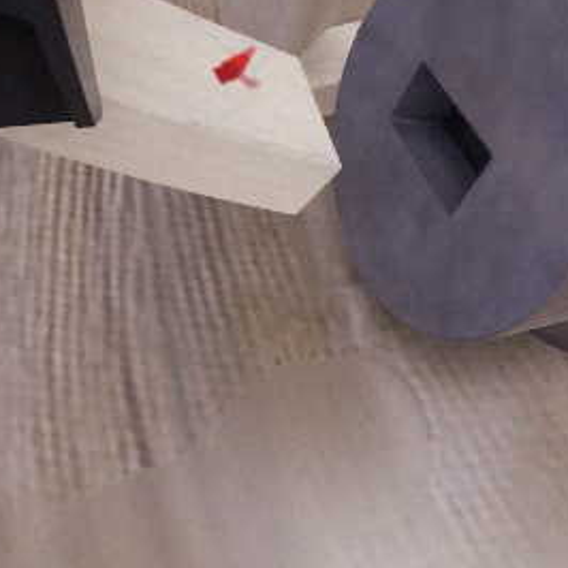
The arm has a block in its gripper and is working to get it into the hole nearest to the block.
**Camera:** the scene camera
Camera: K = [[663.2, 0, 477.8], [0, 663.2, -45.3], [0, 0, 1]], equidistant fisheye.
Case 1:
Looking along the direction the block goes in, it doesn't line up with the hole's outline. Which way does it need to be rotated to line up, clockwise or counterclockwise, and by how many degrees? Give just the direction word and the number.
counterclockwise 5.5
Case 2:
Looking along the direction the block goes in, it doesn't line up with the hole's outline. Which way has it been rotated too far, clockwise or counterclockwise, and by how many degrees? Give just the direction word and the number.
clockwise 5.5
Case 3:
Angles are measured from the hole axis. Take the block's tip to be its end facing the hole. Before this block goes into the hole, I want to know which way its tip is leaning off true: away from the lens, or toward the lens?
Away from the lens
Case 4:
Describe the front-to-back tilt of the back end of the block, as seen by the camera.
Leaning toward the camera
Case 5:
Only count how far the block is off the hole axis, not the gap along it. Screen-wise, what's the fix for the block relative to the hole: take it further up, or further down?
Take it further up on the screen.
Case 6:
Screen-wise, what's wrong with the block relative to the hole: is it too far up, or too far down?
It's too far down on the screen.
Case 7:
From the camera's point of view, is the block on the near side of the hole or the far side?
The far side.
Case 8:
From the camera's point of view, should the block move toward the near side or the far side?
Toward the near side.
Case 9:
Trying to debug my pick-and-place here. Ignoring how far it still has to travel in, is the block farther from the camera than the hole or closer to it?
Farther
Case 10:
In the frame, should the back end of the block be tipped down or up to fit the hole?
down
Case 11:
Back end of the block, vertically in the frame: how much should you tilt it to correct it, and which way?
8.5°, down
